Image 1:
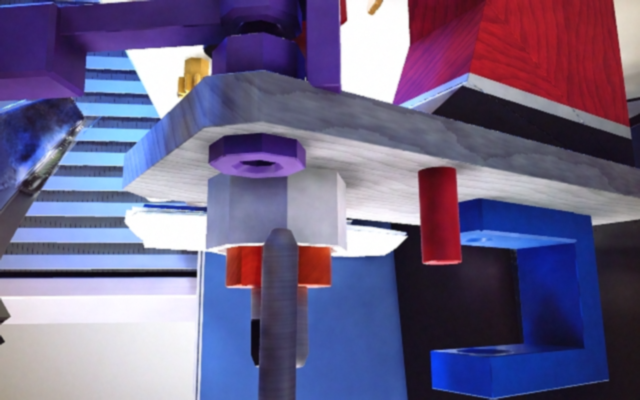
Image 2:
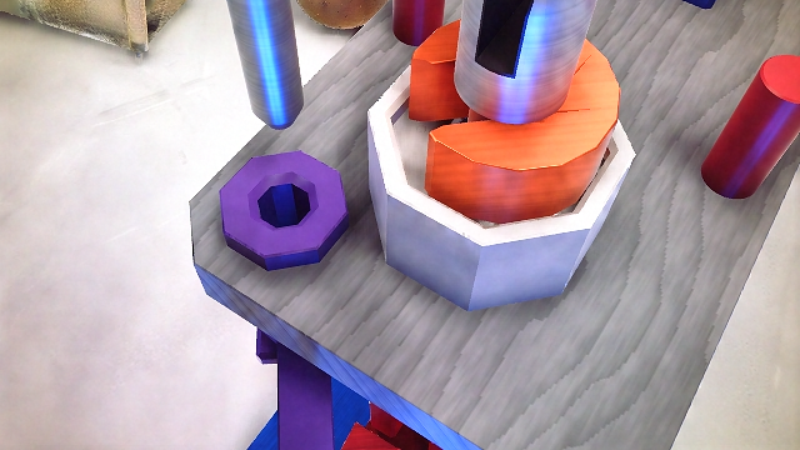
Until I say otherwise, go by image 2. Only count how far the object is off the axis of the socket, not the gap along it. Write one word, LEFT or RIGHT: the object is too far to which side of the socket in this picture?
RIGHT
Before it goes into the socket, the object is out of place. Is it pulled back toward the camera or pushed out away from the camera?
Pushed out
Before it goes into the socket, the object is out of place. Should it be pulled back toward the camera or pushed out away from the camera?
Pulled back
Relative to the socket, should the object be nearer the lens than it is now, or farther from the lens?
Nearer
